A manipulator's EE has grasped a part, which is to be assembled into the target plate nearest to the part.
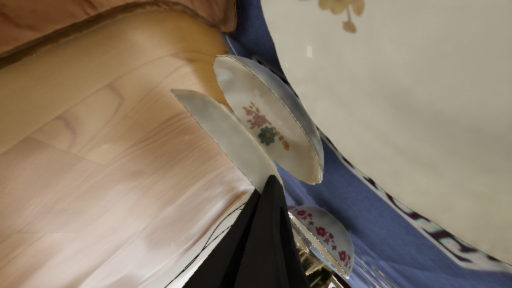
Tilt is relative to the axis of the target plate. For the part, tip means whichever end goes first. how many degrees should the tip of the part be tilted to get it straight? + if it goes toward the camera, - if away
-2°
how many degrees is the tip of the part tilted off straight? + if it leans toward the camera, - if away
+2°
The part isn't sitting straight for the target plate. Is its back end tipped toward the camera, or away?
Away
